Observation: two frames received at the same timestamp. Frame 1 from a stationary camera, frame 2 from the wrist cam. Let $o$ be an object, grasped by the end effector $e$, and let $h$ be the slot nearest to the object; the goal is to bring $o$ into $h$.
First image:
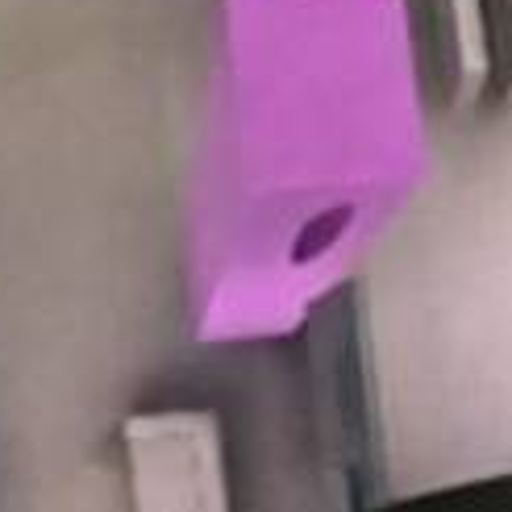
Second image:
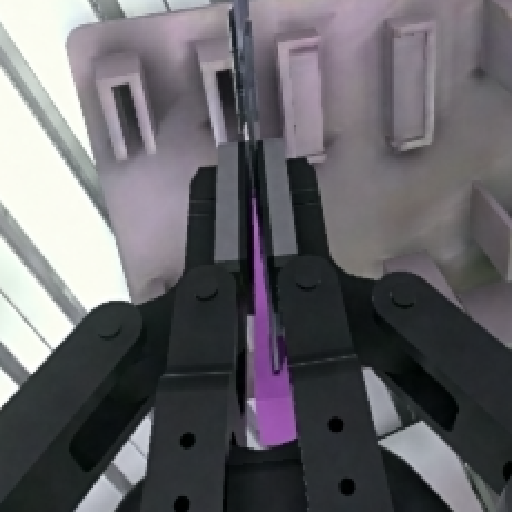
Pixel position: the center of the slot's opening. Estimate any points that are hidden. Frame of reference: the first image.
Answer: [318, 237]
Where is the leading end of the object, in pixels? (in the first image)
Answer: [331, 290]
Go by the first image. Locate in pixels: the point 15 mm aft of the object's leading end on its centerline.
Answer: [345, 422]
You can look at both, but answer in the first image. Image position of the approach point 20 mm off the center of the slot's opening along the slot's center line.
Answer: [339, 404]
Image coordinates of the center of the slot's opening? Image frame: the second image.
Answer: [276, 334]
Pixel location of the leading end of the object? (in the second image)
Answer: [276, 333]
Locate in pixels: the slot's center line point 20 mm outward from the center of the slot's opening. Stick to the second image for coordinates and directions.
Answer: [271, 289]
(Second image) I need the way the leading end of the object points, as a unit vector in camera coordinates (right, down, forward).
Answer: [0.07, 0.91, 0.42]
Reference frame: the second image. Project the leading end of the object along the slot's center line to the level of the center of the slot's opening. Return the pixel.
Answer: [278, 349]
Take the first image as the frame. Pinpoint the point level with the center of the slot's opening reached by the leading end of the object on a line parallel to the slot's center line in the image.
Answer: [323, 225]
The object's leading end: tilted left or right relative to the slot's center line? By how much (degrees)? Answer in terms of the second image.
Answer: 0°
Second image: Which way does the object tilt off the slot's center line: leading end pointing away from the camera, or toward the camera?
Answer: toward
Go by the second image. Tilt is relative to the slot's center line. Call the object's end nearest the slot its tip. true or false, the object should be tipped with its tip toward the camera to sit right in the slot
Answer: false
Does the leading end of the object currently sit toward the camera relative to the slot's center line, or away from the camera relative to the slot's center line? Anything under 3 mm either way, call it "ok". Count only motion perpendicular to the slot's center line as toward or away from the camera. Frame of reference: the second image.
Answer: toward
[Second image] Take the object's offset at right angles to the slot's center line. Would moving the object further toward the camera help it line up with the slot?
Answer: No
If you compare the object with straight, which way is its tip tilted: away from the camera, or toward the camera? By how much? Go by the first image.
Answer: Toward the camera, 4 degrees
